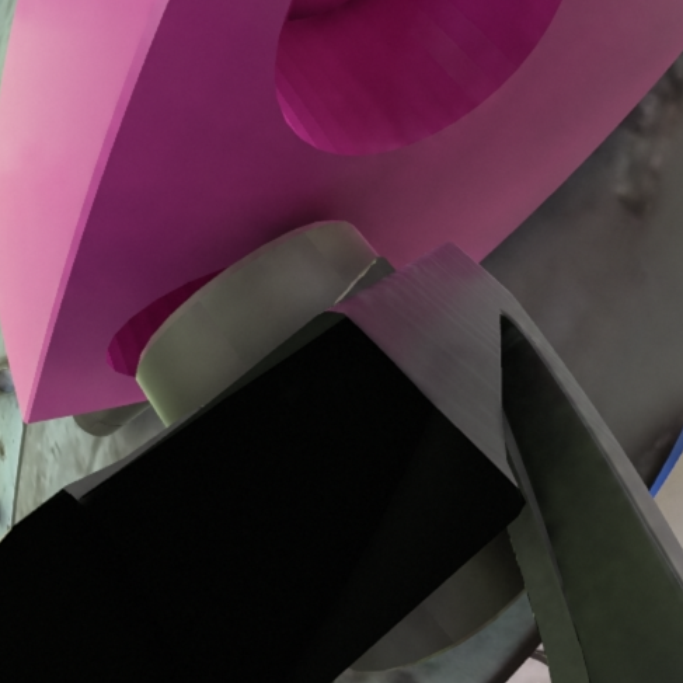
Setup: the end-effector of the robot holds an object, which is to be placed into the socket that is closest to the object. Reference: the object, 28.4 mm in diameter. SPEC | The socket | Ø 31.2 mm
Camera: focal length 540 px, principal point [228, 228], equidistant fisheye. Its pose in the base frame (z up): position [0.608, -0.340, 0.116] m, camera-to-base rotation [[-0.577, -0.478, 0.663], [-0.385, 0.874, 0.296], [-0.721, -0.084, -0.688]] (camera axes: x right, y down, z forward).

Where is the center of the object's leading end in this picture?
[245, 303]
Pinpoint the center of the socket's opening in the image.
[219, 325]
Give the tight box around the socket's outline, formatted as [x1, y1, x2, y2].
[106, 255, 324, 377]
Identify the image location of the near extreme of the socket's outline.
[194, 279]
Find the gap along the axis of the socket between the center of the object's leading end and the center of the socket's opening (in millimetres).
4.0
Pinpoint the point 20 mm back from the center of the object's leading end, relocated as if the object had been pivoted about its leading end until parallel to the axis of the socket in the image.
[325, 472]
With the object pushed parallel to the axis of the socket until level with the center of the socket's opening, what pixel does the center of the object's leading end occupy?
[231, 273]
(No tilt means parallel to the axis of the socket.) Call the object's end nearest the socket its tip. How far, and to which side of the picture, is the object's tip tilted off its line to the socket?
11° to the left
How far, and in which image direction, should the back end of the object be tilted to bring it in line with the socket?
11° to the left
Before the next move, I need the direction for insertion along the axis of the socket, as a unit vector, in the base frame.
[0.92, -0.39, 0.00]
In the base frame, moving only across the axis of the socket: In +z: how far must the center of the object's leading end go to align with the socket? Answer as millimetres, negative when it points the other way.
-7.4
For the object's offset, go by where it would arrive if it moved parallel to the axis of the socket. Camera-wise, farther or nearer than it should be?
Nearer
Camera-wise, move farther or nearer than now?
Farther
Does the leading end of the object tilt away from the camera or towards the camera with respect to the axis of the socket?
Towards
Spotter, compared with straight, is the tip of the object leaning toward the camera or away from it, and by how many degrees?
Toward the camera, 7°
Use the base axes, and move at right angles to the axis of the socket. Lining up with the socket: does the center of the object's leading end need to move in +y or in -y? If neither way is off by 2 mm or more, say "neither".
+y
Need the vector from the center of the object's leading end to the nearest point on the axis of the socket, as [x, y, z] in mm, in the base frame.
[4.7, 10.9, -7.4]
